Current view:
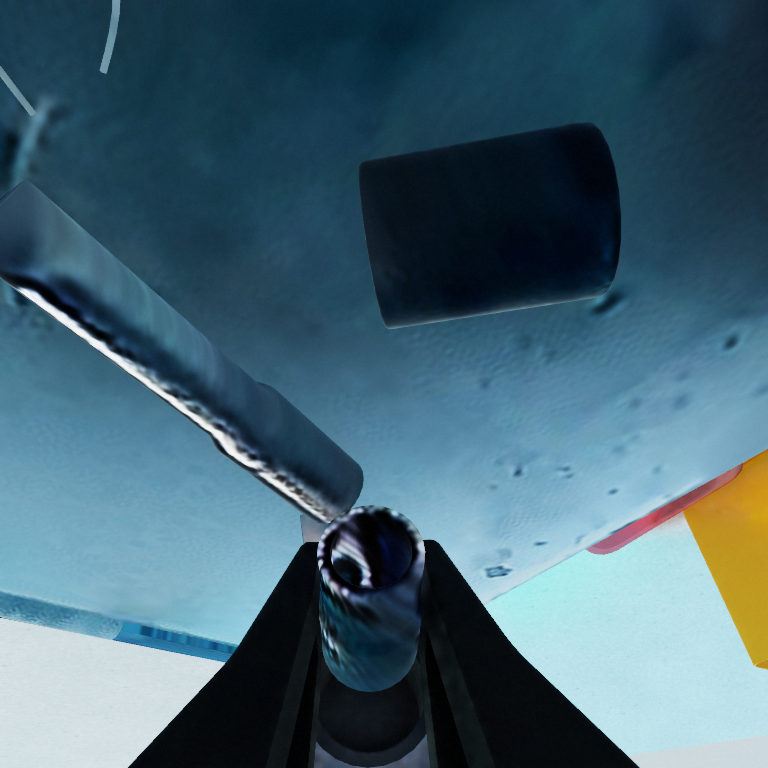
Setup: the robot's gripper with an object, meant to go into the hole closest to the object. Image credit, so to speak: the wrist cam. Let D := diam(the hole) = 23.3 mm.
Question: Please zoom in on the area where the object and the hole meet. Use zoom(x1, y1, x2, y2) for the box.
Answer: zoom(270, 418, 620, 768)
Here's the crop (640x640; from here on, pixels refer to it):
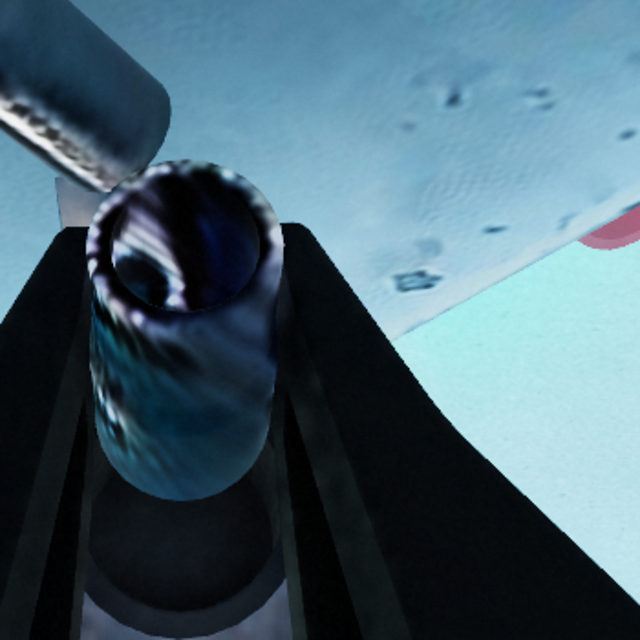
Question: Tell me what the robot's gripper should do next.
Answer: Shift the object 2.3 mm toward the camera. Then push it straight in.
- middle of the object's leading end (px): (183, 409)
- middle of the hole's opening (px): (181, 493)
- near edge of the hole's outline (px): (175, 612)
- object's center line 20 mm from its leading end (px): (184, 314)
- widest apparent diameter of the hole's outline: 222 px
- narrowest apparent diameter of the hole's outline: 206 px
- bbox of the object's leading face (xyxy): [95, 327, 270, 502]
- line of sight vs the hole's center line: 18°
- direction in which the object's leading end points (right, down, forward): [-0.02, 0.73, 0.68]
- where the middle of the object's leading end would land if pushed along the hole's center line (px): (180, 472)
